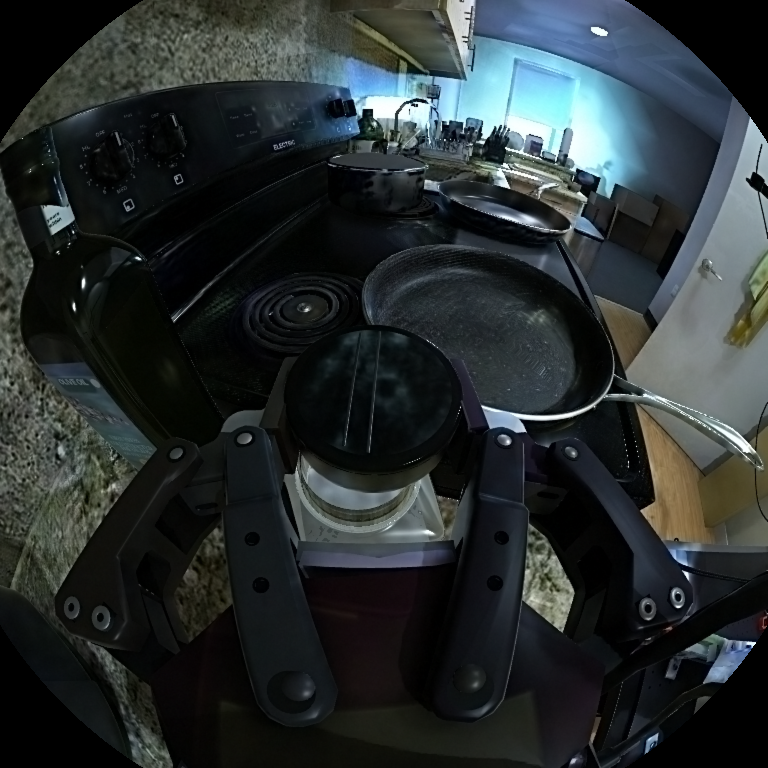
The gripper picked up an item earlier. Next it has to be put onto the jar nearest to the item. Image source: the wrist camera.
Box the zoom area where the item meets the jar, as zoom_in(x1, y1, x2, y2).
zoom_in(250, 290, 480, 520)
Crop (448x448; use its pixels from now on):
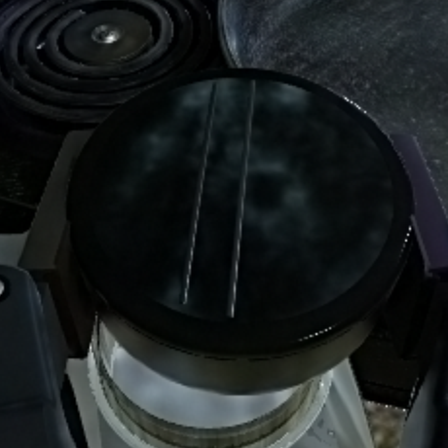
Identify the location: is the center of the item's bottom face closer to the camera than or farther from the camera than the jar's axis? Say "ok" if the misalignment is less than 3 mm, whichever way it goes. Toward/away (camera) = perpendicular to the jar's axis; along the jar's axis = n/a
Farther
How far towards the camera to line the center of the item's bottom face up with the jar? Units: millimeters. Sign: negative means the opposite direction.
4
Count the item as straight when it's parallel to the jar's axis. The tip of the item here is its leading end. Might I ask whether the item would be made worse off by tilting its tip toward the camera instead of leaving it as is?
No
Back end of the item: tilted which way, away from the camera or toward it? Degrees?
Toward the camera, 2.1°
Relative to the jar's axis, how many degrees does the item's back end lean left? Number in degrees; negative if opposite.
0.3
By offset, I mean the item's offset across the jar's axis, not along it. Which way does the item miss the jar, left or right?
right
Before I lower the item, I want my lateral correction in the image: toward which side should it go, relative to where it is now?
The left.
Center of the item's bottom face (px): (239, 249)
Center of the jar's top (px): (208, 319)
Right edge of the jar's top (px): (329, 319)
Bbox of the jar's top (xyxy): [89, 223, 328, 434]
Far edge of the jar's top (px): (210, 221)
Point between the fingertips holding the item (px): (239, 164)
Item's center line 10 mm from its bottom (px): (240, 217)
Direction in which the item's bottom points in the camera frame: [-0.05, 0.61, 0.79]
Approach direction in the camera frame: [-0.05, 0.64, 0.77]
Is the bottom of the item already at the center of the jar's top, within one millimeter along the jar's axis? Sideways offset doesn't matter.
No
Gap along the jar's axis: 20 mm
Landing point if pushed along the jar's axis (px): (236, 303)
